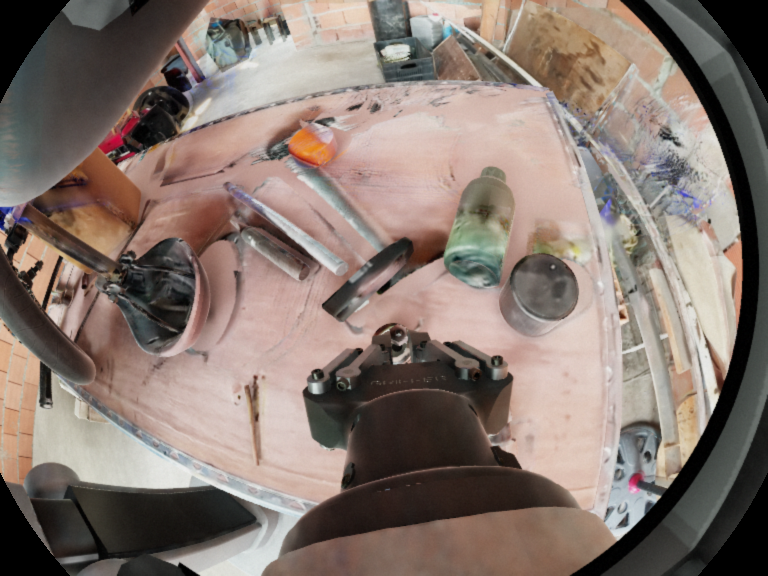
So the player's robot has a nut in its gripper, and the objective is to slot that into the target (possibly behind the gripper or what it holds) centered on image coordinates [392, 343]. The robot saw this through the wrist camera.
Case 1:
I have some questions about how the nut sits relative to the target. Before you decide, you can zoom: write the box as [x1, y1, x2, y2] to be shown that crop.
[340, 290, 440, 390]
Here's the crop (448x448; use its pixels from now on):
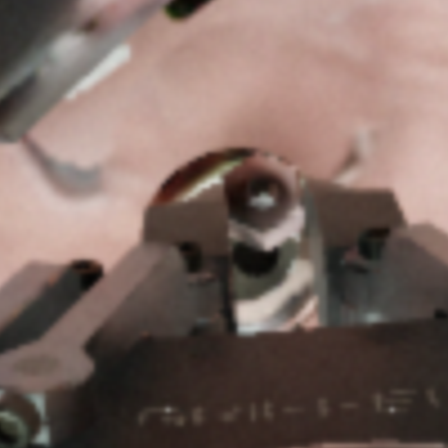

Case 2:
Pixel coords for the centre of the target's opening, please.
(235, 239)

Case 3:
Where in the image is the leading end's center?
(262, 212)

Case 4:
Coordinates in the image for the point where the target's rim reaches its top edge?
(234, 176)

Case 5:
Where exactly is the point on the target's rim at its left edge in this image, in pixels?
(170, 241)

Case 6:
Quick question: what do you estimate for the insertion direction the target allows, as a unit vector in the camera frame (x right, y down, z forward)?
[0.14, 0.39, 0.91]

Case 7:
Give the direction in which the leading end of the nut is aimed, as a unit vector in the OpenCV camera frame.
[0.04, 0.53, 0.85]

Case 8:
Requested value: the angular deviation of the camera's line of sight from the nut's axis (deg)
22 deg

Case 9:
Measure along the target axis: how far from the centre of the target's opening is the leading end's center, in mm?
Can't tell exactly when looking along the axis: probably 5 to 32 mm. A side view would help.

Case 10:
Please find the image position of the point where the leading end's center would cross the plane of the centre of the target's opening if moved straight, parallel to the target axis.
(271, 234)

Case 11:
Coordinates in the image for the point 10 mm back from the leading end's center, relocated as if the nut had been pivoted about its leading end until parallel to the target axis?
(256, 198)

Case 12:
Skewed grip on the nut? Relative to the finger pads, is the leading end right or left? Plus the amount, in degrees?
0 deg

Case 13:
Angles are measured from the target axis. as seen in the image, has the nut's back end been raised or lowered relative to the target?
it's been raised.

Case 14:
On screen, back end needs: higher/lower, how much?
Lower, 8°
